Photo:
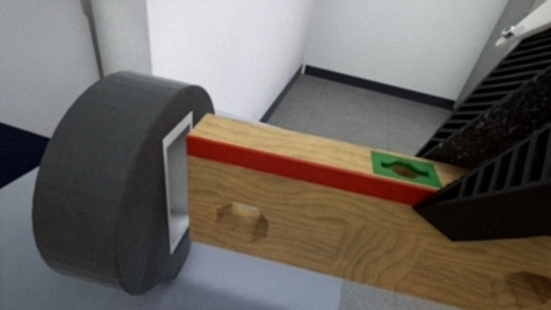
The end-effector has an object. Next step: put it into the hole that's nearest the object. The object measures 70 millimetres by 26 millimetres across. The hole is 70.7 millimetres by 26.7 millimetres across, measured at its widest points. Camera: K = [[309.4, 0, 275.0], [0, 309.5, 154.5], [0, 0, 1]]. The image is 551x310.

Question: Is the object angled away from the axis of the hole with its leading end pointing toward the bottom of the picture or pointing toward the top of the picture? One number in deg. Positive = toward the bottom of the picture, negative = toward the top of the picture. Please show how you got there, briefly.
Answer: Leading end at (197, 179)
50 mm back along its center line: (286, 200)
If it were straight, that would be at (286, 202)
The difference has a component of 1.6 px toward the top of the picture
At about 1.88 px/mm, that's 1.6 / 1.88 = 0.9 mm
Its back end leans asin(0.9 / 50) = 1° that way, so its leading end points toward the bottom of the picture
Final answer: 1
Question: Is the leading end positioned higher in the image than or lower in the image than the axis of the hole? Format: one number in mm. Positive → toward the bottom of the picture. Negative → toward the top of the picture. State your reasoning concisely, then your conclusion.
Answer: Leading end at (197, 179), hole at (180, 187)
Gap along the axis ≈ 10.0 mm
Pushed straight in, it lands at (180, 175)
Its miss has a component of 11.5 px toward the top of the picture
Scale that way ≈ 1.81 px/mm
Offset = 11.5 / 1.81 = 6.4 mm
Final answer: -6.4
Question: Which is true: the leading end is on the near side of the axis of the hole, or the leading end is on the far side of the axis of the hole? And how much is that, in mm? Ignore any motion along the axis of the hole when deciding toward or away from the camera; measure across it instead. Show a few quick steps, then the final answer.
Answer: Leading end at (197, 179), hole at (180, 187)
Gap along the axis ≈ 10.0 mm
Pushed straight in, it lands at (180, 175)
Its miss has a component of 3.8 px to the near side
Scale that way ≈ 0.63 px/mm
Offset = 3.8 / 0.63 = 6.0 mm
Final answer: 6.0 mm to the near side
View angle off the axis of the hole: 70°
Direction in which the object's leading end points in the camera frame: [-0.97, -0.21, 0.09]
